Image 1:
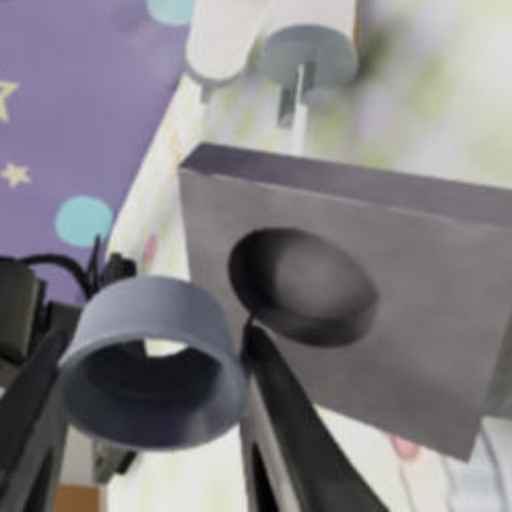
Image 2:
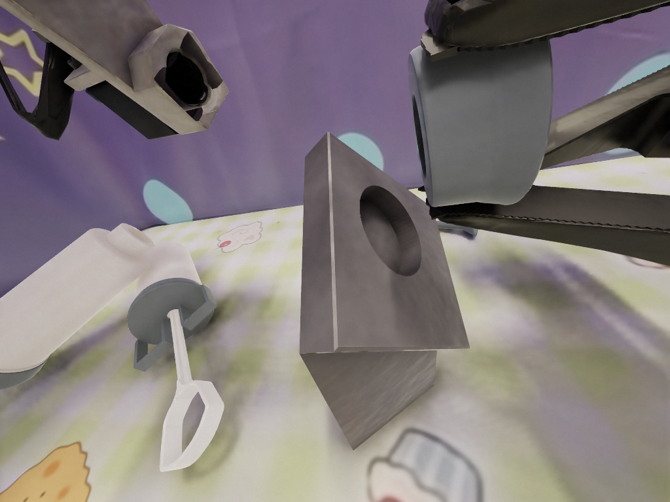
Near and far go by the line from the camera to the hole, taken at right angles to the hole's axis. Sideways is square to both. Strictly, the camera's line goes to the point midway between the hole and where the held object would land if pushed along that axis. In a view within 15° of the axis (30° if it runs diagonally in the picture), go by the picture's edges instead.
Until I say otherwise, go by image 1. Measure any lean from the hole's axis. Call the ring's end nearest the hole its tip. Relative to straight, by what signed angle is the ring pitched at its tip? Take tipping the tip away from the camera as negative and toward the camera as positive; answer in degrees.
-8.5°
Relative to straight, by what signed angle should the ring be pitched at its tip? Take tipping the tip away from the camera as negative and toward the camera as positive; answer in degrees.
+8.5°
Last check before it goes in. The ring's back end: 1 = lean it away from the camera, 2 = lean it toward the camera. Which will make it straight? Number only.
1
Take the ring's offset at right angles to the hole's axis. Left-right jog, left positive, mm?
-22.8 mm
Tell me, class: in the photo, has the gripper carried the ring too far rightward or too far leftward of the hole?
It has carried it too far leftward.
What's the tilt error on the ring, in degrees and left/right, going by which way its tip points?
25.8° left
